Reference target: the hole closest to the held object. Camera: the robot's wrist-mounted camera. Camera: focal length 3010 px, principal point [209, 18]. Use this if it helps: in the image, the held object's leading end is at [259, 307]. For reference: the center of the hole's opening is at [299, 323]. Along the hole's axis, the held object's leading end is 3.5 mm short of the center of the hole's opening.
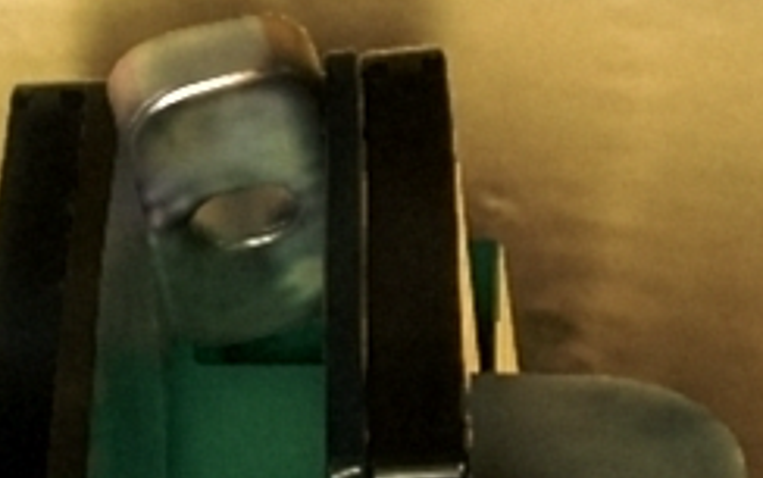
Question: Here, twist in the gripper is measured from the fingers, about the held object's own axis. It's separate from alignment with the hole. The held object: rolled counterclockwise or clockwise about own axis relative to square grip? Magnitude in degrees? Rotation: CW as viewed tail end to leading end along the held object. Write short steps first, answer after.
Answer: Across its leading end, its midline runs from [179, 328] to [339, 287]
Square in the fingers, that would run from [177, 315] to [341, 300]
So it's rolled about 12° counterclockwise
So: counterclockwise, 12°
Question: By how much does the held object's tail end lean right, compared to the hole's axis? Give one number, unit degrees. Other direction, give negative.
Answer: 2
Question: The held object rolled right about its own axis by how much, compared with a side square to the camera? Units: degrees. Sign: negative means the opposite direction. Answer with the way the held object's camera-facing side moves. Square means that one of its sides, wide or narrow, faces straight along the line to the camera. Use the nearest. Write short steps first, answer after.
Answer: Across its leading end, its midline runs from [179, 328] to [339, 287]
Square to the camera, that would run from [178, 324] to [340, 291]
So it's rolled about 4° right
So: 4
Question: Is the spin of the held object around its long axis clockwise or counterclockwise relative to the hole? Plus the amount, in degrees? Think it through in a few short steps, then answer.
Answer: Across its leading end, its midline runs from [179, 328] to [339, 287]
Matched to the hole, that would run from [177, 307] to [341, 308]
So it's rolled about 18° counterclockwise
So: counterclockwise, 18°
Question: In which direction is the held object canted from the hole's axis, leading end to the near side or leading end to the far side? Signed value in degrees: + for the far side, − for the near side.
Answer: -4
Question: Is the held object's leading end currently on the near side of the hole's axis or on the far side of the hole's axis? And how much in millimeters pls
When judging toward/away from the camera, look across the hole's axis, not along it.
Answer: near side, 0.2 mm
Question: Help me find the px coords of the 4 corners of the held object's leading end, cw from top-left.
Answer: [171, 297], [329, 256], [348, 318], [187, 360]
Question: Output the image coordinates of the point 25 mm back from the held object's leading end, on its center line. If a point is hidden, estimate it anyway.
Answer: [209, 59]
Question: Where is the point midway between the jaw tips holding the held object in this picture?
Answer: [245, 200]
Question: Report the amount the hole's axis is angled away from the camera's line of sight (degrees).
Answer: 29°
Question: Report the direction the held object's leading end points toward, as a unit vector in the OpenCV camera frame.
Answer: [0.12, 0.63, 0.77]
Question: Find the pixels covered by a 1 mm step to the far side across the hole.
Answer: 13.8
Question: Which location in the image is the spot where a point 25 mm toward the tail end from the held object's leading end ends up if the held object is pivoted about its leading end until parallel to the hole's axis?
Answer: [201, 89]
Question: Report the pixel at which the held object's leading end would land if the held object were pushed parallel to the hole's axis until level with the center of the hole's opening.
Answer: [266, 334]
